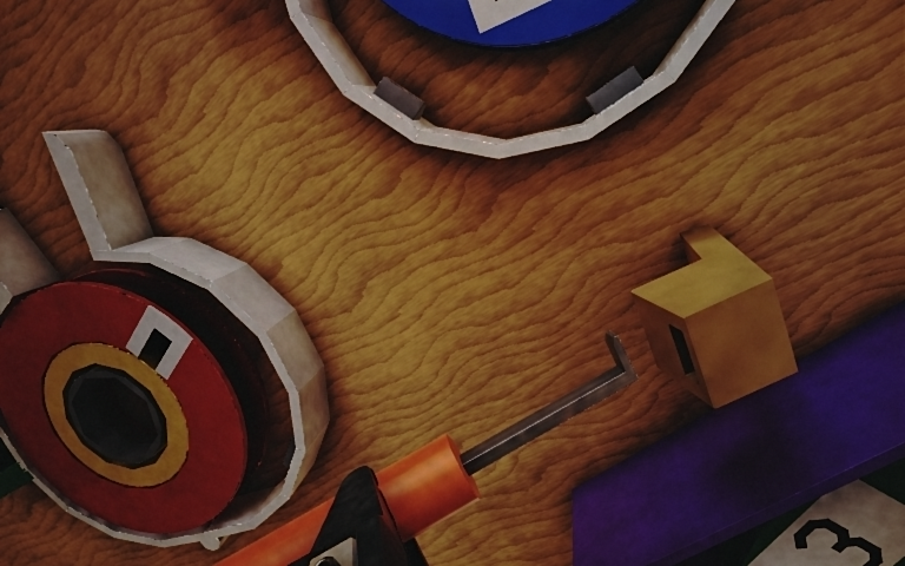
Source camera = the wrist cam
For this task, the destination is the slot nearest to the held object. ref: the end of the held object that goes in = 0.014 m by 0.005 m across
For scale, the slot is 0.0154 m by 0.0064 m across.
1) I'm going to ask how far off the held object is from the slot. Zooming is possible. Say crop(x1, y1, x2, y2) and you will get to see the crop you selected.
crop(480, 200, 800, 520)
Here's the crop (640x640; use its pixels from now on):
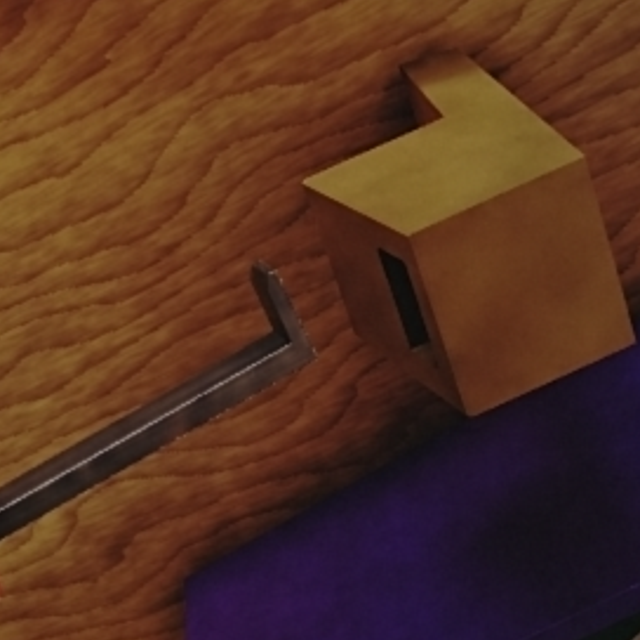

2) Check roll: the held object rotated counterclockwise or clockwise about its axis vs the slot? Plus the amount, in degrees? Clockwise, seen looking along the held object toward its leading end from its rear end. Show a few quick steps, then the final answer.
Across its leading end, its midline runs from (269, 262) to (310, 351)
Matched to the slot, that would run from (268, 262) to (310, 352)
So it's rolled about 1° clockwise
Final answer: clockwise, 1°

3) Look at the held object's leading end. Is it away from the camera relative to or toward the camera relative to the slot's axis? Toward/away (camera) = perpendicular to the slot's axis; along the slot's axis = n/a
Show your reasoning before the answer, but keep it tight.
Leading end at (290, 307), slot at (408, 308)
Gap along the axis ≈ 12.6 mm
Pushed straight in, it lands at (378, 268)
Its miss has a component of 6.3 px away from the camera
Scale that way ≈ 2.74 px/mm
Offset = 6.3 / 2.74 = 2.3 mm
Final answer: away

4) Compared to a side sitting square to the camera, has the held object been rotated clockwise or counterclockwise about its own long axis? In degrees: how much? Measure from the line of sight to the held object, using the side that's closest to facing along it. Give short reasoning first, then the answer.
Across its leading end, its midline runs from (269, 262) to (310, 351)
Square to the camera, that would run from (259, 260) to (321, 356)
So it's rolled about 30° clockwise
Final answer: clockwise, 30°

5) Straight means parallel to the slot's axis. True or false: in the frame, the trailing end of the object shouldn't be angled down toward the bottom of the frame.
True

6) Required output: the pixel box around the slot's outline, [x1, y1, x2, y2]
[376, 247, 439, 370]

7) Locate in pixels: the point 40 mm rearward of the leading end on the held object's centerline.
(19, 462)
